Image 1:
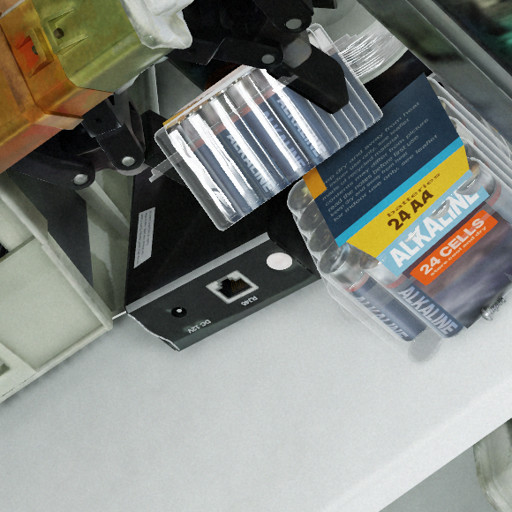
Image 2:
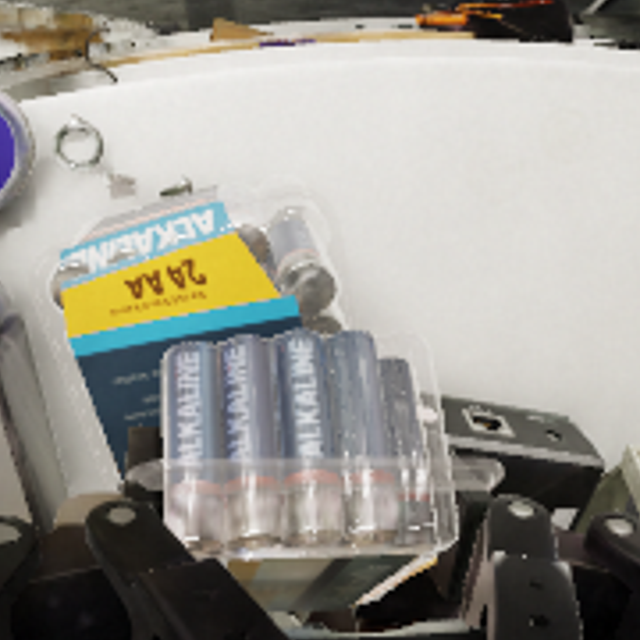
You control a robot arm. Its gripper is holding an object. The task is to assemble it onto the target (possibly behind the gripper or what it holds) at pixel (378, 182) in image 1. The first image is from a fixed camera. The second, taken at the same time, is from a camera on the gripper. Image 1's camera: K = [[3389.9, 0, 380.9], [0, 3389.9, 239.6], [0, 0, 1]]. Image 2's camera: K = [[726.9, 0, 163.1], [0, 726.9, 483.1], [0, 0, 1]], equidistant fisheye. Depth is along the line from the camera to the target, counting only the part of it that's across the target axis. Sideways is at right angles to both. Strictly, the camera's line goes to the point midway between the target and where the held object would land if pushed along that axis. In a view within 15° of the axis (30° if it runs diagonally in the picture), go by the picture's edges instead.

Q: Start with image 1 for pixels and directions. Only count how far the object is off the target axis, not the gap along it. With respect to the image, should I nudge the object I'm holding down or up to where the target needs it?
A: up

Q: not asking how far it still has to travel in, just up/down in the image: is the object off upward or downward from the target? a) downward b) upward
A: a

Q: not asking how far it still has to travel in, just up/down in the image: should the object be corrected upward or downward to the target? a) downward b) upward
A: b

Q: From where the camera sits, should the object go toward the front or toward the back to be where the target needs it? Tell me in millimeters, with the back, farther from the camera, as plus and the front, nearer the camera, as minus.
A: -5 mm

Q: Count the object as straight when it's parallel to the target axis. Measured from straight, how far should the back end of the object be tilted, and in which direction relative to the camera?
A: 34°, toward the camera

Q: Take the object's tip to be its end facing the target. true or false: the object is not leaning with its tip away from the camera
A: true

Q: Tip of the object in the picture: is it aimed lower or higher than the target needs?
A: lower

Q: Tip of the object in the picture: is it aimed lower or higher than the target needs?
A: lower

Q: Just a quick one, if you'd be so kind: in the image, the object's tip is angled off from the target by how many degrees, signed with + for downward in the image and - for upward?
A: +13°
